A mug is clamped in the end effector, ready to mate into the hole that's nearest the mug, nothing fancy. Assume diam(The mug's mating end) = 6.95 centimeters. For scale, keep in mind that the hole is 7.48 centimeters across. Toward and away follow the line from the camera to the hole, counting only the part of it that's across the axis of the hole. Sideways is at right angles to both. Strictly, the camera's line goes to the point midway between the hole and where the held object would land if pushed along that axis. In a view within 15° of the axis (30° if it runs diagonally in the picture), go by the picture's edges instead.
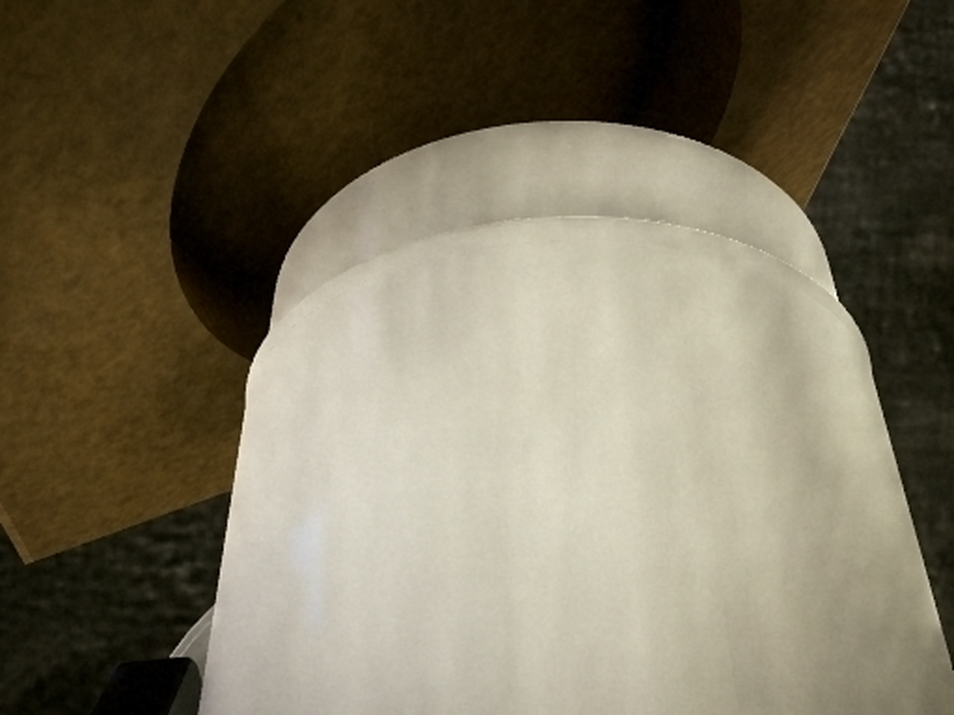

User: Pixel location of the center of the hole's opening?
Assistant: (478, 177)
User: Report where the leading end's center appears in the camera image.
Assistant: (547, 318)
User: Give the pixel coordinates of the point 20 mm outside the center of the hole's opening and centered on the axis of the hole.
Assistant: (559, 294)
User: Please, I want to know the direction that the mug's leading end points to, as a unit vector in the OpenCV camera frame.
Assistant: [0.00, -0.82, 0.57]
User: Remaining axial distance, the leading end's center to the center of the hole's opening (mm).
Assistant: 15.3 mm
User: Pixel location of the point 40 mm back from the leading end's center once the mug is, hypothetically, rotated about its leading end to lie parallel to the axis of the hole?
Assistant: (734, 595)
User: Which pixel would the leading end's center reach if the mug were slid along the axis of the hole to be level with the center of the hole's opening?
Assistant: (491, 234)
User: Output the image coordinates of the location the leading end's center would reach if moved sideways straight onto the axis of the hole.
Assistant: (539, 265)
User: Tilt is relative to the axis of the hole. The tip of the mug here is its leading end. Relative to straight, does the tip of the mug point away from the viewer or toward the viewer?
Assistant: away
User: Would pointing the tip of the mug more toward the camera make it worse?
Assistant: No
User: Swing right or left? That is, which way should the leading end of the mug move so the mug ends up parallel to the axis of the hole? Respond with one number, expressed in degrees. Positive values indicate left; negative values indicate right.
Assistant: +24
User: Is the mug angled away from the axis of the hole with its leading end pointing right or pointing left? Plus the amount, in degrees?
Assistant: Right, 24 degrees
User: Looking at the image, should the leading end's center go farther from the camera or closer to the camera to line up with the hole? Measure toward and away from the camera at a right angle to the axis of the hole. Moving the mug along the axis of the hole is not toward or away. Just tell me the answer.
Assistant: Closer
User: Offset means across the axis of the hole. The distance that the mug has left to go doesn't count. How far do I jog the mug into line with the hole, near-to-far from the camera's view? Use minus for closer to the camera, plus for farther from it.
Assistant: -11.3 mm
